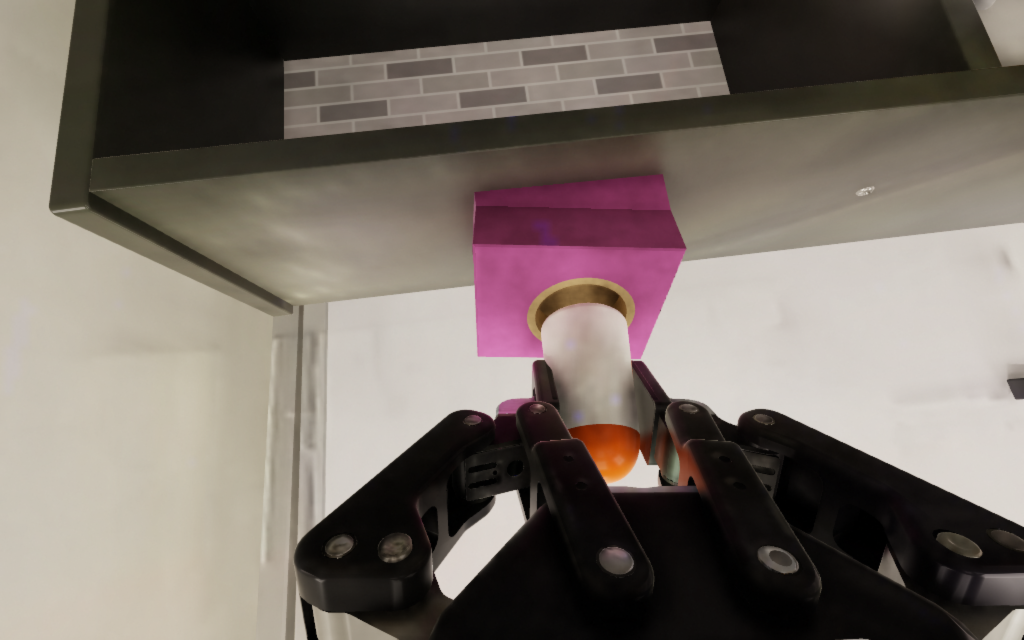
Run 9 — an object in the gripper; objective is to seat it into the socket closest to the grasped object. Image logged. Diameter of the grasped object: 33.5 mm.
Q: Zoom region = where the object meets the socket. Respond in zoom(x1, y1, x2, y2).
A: zoom(420, 260, 700, 540)
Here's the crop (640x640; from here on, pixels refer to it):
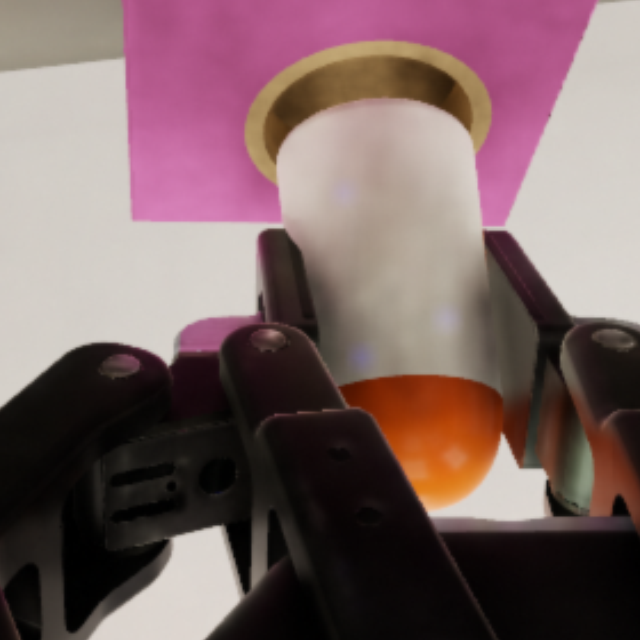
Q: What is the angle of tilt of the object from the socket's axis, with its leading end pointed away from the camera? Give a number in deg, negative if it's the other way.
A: -7.7
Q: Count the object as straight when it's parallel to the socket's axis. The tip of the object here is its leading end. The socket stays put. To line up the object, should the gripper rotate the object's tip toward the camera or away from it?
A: Rotate the tip 7.7° away from the camera.
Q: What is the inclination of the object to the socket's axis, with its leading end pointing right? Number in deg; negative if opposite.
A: 1.5
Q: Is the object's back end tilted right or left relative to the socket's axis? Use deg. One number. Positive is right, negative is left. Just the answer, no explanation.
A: -1.5
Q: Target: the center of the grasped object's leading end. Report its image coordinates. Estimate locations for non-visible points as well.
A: (372, 147)
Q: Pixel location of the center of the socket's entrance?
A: (366, 130)
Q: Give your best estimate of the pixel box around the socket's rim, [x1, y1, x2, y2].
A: [263, 55, 472, 194]
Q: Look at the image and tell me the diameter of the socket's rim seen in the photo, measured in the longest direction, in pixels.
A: 210
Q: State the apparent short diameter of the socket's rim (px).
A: 137
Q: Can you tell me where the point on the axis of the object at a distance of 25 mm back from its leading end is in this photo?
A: (387, 278)
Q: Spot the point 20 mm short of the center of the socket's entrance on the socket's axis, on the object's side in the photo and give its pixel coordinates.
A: (380, 221)
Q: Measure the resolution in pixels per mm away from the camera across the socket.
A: 3.7
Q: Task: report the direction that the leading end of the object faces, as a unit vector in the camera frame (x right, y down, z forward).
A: [-0.01, -0.83, 0.55]
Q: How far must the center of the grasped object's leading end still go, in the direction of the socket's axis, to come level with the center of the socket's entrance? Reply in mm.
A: 3.8 mm
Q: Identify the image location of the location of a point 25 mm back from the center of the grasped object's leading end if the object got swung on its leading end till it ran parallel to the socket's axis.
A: (389, 267)
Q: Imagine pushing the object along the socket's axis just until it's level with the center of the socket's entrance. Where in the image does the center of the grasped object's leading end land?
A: (369, 130)
